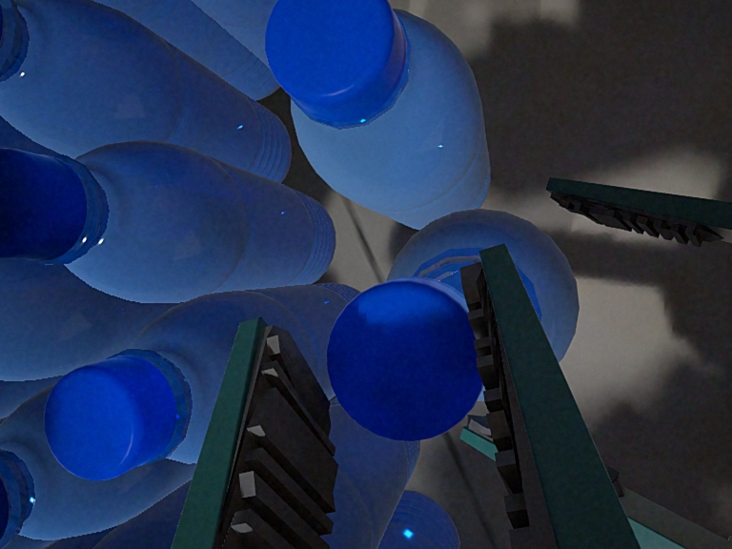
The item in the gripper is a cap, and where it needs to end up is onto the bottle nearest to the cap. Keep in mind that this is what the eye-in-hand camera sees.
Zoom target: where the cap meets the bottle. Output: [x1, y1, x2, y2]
[260, 160, 580, 480]
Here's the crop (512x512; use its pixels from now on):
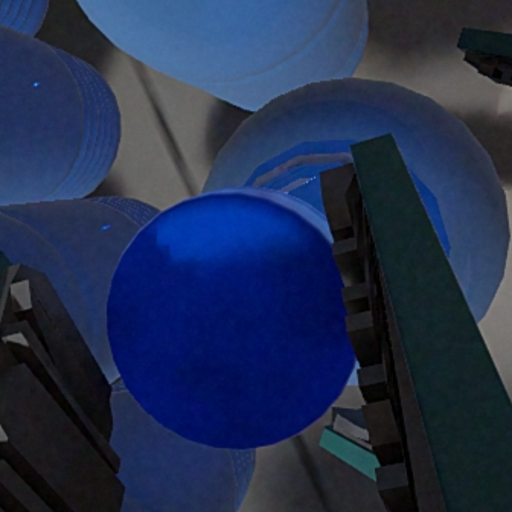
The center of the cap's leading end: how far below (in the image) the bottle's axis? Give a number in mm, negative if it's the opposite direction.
5.4
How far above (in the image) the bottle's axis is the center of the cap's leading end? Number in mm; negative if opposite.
-5.4
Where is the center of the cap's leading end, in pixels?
(246, 305)
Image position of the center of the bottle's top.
(323, 261)
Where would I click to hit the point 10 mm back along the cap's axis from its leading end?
(231, 318)
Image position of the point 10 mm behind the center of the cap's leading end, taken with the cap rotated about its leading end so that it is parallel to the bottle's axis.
(231, 318)
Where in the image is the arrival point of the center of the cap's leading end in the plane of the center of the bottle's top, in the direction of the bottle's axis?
(248, 302)
